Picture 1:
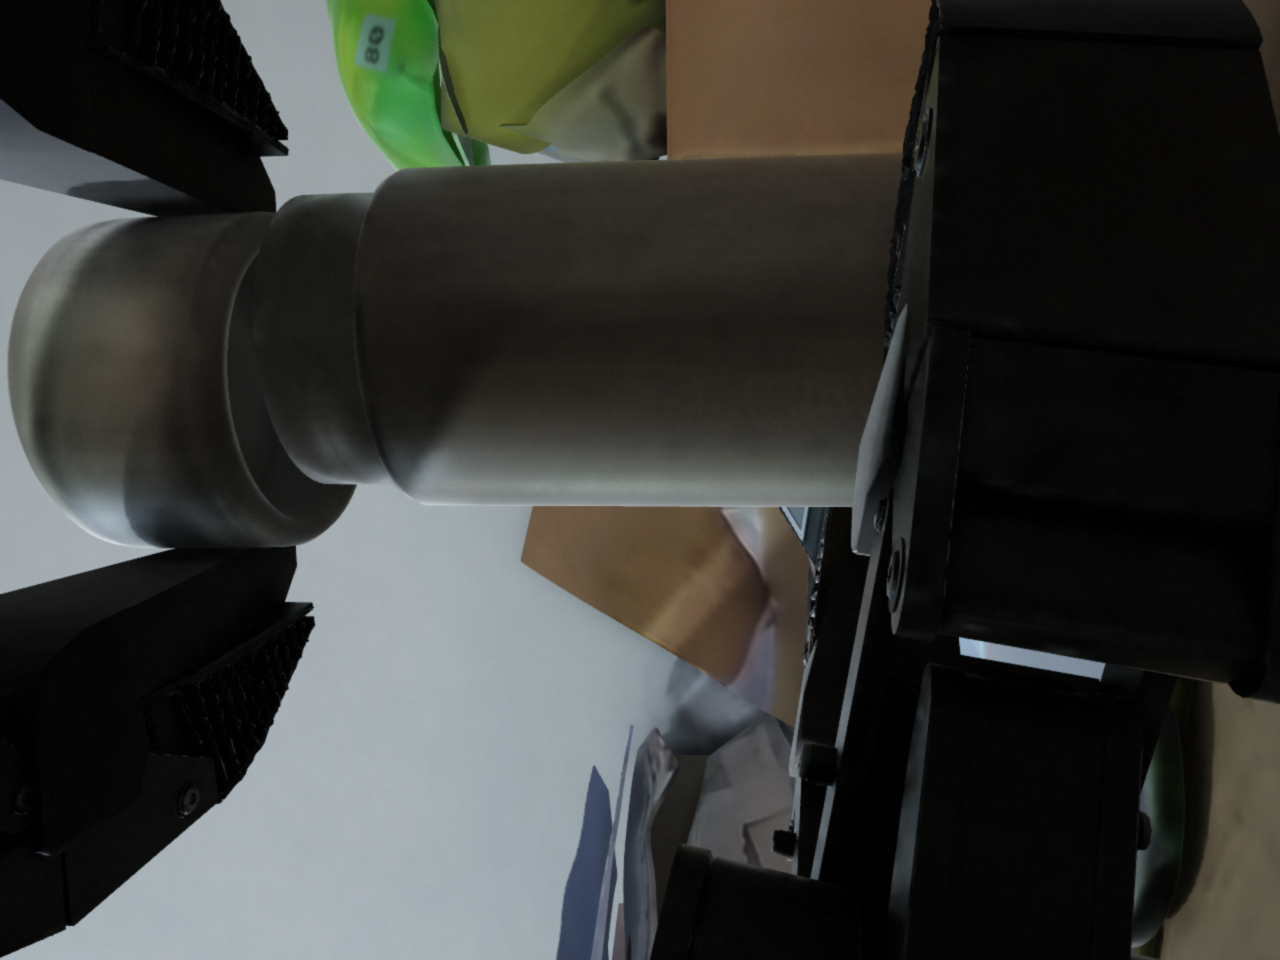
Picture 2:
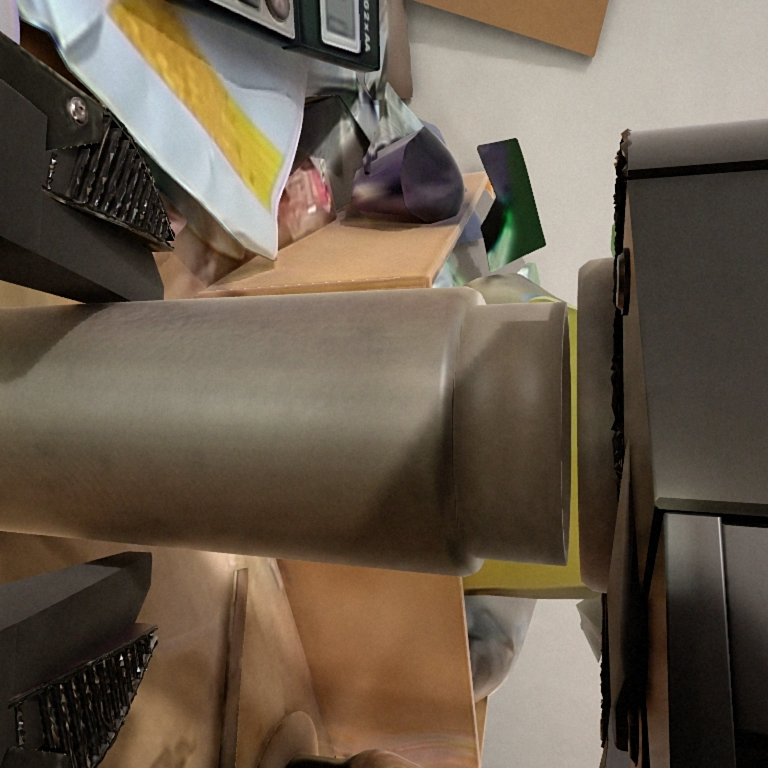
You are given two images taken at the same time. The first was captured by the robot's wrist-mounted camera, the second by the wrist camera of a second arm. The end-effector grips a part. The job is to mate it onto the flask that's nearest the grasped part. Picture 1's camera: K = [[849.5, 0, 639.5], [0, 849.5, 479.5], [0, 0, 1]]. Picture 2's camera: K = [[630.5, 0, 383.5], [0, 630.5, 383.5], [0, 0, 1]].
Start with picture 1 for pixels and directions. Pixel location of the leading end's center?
x=307, y=382

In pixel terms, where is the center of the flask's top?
x=325, y=343

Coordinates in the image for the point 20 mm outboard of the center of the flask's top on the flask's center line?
x=226, y=345

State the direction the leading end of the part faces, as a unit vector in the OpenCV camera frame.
[1.00, -0.01, -0.10]

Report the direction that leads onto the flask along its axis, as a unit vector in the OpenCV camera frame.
[1.00, -0.01, -0.09]

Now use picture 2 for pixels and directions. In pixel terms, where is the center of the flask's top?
x=567, y=434

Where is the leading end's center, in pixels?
x=580, y=422

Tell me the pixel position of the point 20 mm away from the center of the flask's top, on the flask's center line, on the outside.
x=673, y=436

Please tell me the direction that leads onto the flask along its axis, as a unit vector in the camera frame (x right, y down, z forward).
[-0.95, 0.00, 0.32]

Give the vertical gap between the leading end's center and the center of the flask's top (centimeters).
0.28

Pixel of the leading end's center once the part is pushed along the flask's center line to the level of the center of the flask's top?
x=565, y=422

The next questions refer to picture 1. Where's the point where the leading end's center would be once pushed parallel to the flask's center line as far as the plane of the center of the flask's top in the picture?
x=321, y=381

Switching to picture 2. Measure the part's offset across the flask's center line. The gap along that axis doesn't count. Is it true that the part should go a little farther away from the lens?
Yes

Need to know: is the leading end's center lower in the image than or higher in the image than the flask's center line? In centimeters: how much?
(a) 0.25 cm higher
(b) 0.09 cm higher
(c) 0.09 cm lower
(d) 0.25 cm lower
a

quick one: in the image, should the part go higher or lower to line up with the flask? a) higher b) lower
b
